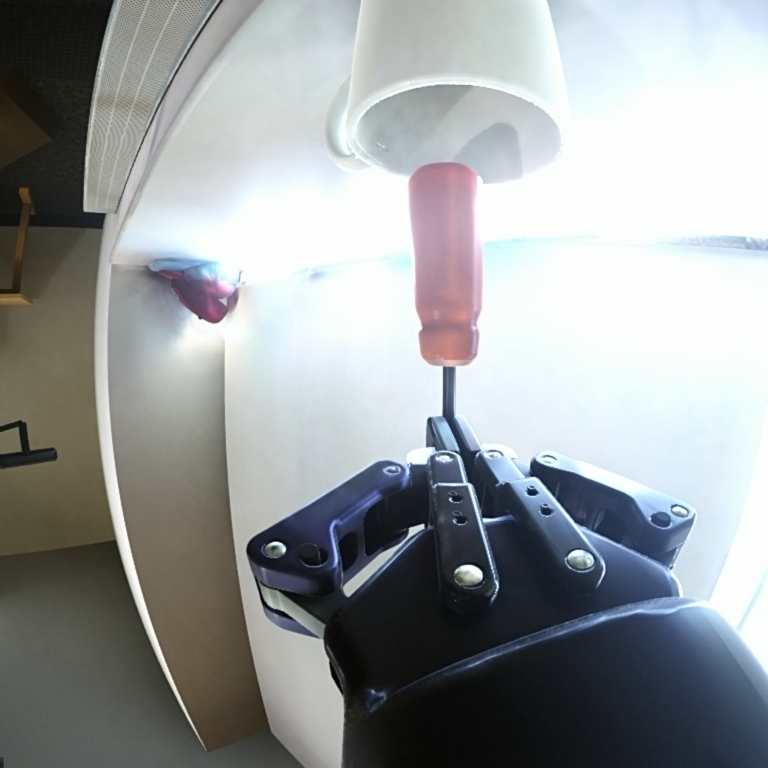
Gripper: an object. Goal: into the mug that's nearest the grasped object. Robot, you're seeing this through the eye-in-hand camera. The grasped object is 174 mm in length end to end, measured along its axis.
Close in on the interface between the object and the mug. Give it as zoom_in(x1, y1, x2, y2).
zoom_in(200, 30, 620, 450)
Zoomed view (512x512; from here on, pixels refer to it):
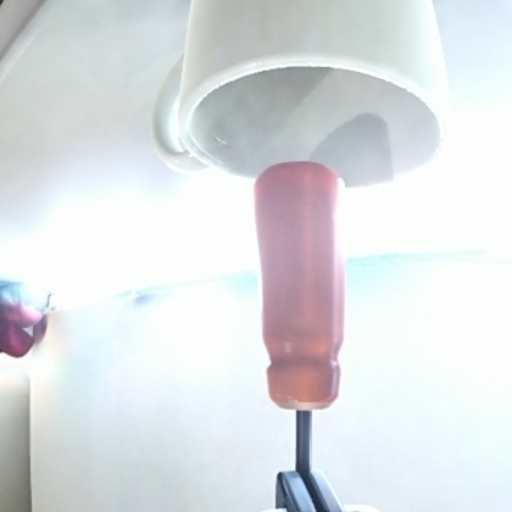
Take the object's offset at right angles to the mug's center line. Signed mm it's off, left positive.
6.2 mm
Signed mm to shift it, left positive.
-6.2 mm
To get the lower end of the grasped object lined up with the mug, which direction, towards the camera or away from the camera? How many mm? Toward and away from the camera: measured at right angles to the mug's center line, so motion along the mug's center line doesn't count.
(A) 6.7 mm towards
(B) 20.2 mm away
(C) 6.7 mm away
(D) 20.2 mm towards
D
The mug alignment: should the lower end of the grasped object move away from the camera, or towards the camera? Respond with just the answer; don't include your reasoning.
towards
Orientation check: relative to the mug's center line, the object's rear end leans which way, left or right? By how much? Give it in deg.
4° right
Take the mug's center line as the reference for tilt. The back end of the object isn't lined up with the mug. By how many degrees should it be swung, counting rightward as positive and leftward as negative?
-4°
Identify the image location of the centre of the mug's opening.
(315, 140)
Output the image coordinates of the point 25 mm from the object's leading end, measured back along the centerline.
(300, 238)
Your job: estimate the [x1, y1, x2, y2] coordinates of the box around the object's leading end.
[256, 158, 339, 190]
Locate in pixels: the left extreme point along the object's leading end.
(256, 177)
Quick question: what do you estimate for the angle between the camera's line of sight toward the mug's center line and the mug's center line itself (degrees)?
61
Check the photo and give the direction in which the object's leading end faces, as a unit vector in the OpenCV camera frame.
[-0.02, -0.99, -0.12]
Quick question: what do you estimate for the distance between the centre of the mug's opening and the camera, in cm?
16.5 cm
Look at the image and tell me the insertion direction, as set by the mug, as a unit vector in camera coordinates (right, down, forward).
[0.05, -0.99, -0.12]
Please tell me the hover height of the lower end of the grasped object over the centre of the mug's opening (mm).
4.8
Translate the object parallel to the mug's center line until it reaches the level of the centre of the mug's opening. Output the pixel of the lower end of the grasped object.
(297, 164)
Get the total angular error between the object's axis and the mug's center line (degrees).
4
